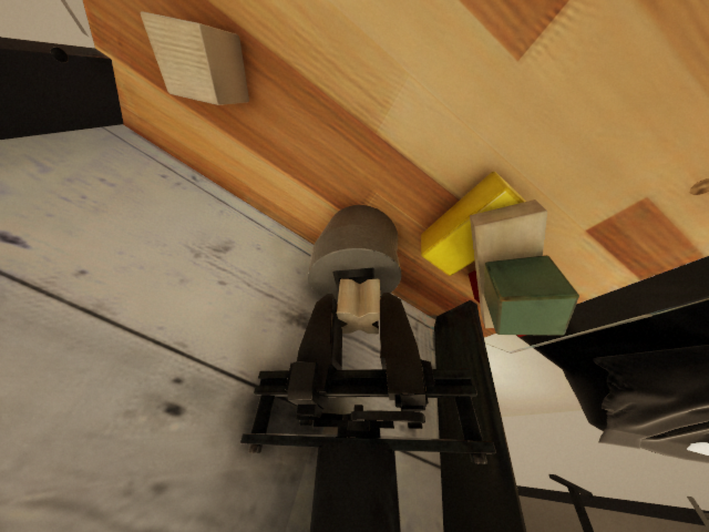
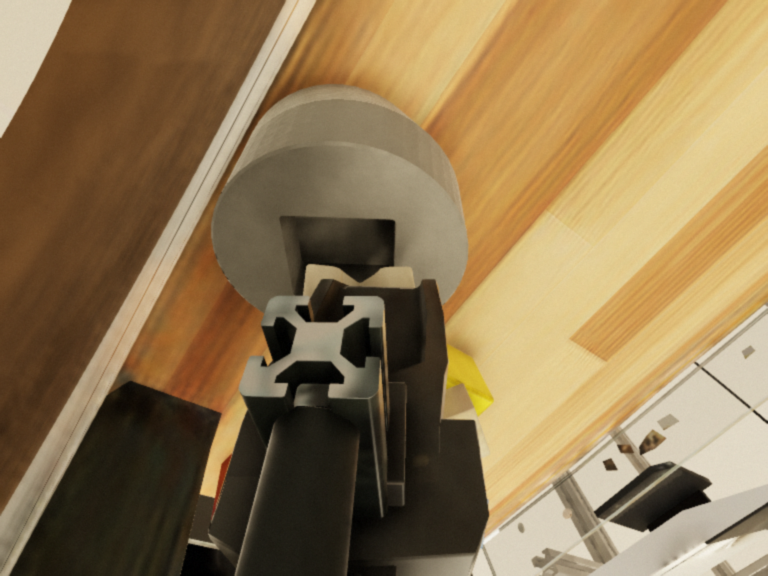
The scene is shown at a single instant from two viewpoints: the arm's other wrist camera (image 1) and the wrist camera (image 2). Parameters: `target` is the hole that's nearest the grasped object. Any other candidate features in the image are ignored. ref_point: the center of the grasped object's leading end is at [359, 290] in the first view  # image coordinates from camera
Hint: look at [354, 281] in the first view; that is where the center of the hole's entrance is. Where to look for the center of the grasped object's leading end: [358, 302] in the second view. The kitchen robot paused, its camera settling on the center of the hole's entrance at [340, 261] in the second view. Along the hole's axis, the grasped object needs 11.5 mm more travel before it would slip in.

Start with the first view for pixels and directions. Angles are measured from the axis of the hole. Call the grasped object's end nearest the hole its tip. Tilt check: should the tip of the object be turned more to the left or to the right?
left
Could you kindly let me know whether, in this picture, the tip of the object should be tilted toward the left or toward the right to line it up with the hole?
The tip should be tilted toward the left.
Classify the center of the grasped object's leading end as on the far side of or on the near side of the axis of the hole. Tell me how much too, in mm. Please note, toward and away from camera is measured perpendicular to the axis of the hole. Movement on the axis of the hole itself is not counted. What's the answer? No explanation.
near side, 5.5 mm
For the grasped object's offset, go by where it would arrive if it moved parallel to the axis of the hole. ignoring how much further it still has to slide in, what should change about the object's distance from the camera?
make it farther
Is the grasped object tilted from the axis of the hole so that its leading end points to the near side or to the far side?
far side
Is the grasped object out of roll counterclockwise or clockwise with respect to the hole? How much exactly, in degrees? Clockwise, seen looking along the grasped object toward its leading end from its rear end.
clockwise, 3°
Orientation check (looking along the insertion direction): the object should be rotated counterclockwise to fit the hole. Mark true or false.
True
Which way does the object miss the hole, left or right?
right
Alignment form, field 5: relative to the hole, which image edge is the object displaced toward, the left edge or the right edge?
Right edge
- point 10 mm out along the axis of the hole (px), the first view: [355, 293]
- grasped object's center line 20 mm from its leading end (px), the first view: [359, 317]
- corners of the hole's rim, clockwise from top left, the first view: [332, 270], [374, 267], [374, 290], [338, 293]
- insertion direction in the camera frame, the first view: [-0.03, -0.77, 0.64]
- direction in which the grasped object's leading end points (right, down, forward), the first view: [0.04, -0.71, 0.70]
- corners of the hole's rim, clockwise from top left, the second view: [278, 215], [397, 219], [392, 299], [293, 296]
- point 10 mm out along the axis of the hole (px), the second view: [337, 288]
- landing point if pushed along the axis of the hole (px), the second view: [361, 271]
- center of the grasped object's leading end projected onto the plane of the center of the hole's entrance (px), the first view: [359, 276]
